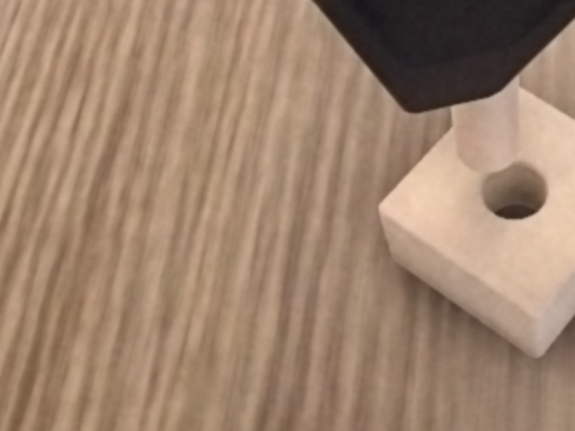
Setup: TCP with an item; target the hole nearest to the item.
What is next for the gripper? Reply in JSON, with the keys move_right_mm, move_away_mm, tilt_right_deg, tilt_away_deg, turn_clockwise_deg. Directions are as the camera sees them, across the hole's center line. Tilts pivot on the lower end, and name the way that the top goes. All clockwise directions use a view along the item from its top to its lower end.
{"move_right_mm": 3.3, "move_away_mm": -2.6, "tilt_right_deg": 0, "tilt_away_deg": -1, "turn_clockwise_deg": 0}
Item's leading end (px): (487, 147)
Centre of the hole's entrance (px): (514, 188)
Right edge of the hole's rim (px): (547, 186)
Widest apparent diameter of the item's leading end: 64 px
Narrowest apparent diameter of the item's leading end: 53 px
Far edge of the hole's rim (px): (512, 160)
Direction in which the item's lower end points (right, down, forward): [0.13, 0.56, 0.82]
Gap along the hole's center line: 7.5 mm
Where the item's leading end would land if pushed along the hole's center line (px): (490, 174)
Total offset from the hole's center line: 4.2 mm
